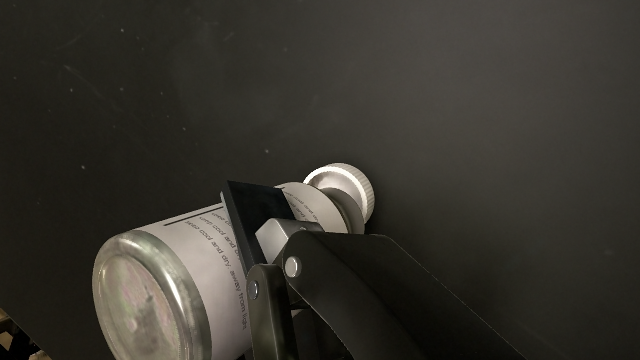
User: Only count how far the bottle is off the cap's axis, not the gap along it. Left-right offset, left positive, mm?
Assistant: -7.8 mm

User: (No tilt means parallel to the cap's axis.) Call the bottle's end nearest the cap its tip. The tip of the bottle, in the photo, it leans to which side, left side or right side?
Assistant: right

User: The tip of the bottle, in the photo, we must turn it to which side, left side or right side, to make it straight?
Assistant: left

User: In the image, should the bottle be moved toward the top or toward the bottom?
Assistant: Top

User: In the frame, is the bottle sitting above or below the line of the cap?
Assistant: Below

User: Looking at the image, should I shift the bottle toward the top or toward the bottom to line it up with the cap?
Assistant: Shift it toward the top of the image.
